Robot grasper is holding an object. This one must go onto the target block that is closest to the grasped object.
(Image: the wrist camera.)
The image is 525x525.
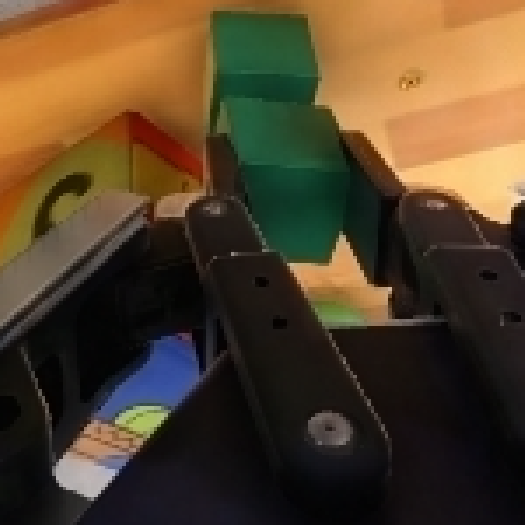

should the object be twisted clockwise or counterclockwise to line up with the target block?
counterclockwise
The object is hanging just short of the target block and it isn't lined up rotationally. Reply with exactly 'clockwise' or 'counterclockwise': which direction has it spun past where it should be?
clockwise
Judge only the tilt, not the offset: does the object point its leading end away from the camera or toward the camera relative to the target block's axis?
Away
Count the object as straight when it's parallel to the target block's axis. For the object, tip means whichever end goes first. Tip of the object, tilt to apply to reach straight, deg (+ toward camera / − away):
10.1°
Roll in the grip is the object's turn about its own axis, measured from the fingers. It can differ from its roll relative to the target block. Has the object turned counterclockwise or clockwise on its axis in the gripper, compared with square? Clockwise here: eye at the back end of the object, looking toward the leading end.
Clockwise
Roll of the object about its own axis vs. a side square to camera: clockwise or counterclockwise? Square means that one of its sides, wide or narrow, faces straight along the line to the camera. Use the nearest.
Clockwise
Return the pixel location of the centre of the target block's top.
[260, 112]
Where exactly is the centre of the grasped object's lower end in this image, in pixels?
[265, 145]
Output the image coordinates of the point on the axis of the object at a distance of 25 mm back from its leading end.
[283, 205]
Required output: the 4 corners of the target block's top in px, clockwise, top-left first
[214, 70], [322, 76], [302, 150], [204, 145]
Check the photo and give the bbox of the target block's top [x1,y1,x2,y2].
[204, 70, 322, 150]
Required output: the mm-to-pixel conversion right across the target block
3.5
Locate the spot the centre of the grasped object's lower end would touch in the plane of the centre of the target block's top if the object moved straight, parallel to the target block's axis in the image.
[261, 112]
